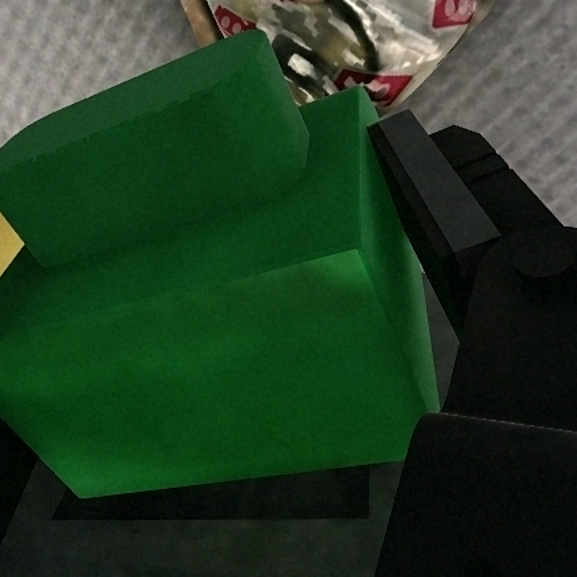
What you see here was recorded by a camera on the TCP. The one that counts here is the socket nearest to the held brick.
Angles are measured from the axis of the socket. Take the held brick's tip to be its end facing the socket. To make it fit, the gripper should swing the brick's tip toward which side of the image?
Left

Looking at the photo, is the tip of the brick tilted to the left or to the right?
To the right.

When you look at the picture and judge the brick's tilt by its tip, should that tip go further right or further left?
The tip should go further left.

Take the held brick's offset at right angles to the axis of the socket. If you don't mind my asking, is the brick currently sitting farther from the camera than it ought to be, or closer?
closer

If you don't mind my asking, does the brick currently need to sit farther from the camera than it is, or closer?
farther

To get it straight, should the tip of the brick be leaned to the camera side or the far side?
Lean it 2.6° to the camera side.

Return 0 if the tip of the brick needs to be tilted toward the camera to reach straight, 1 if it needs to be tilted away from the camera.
0

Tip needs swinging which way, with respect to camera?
Toward the camera.

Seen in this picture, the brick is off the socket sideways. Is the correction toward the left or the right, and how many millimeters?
Toward the left, 11.3 mm

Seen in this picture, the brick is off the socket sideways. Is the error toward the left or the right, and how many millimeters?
Toward the right, 11.3 mm
